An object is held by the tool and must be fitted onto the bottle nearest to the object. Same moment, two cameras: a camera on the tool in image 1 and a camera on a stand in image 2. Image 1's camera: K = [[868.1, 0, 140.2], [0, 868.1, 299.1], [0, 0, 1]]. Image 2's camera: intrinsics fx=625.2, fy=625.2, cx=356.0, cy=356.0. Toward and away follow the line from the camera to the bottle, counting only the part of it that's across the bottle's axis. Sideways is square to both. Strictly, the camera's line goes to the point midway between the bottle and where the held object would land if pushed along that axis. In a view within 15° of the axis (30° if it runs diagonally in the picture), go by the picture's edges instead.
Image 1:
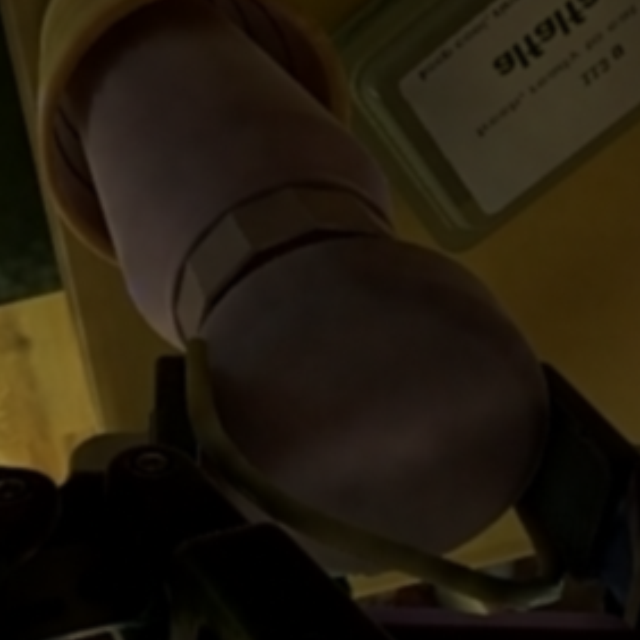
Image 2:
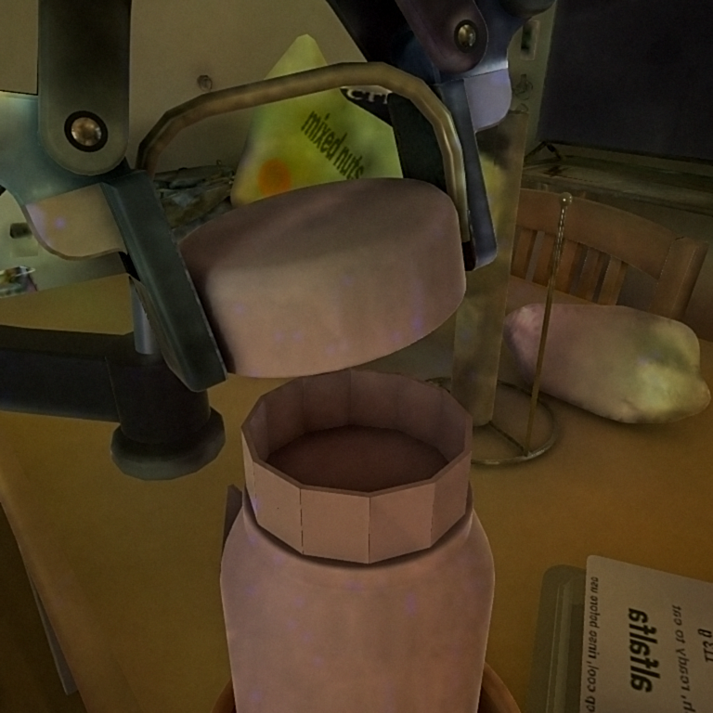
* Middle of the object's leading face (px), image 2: [327, 305]
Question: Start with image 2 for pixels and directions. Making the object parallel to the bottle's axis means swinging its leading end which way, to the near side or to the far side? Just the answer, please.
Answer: Near side
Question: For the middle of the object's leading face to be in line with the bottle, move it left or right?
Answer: Right
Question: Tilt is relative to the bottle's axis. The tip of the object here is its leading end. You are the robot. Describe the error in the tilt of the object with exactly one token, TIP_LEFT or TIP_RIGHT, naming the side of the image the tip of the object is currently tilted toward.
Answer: TIP_RIGHT
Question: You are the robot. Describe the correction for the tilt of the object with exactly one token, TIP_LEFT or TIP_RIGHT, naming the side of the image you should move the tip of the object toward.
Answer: TIP_LEFT
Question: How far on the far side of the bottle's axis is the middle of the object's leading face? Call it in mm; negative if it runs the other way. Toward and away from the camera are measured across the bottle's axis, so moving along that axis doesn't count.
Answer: 4
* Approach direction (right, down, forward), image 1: [-0.17, -0.51, 0.84]
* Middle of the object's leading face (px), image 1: [347, 385]
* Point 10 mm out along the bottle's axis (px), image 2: [358, 384]
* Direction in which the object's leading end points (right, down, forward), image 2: [0.19, 0.86, 0.48]
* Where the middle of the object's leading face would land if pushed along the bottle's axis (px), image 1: [299, 308]
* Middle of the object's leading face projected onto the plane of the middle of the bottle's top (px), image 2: [329, 412]
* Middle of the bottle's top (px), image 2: [358, 422]
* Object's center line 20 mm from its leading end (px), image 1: [370, 453]
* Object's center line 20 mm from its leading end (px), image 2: [305, 215]
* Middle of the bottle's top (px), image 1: [314, 333]
